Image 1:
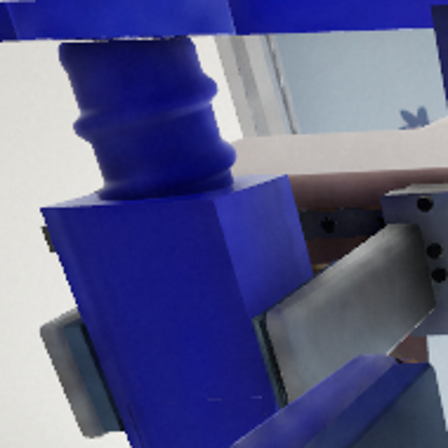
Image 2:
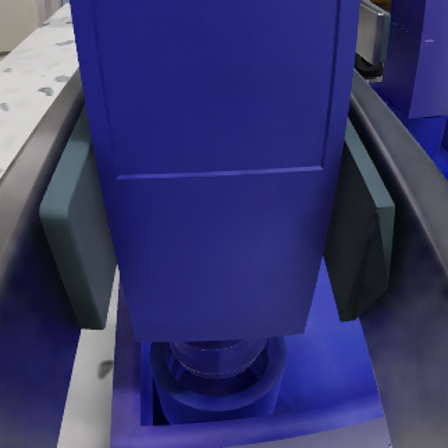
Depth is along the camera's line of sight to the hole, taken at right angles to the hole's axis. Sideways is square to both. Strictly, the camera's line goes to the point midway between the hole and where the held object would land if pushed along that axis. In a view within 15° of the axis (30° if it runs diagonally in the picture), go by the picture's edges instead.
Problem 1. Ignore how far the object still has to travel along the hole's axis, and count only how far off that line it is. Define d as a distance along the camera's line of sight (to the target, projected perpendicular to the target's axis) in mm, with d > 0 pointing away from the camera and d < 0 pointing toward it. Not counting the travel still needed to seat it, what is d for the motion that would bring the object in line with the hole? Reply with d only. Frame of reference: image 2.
-1.8
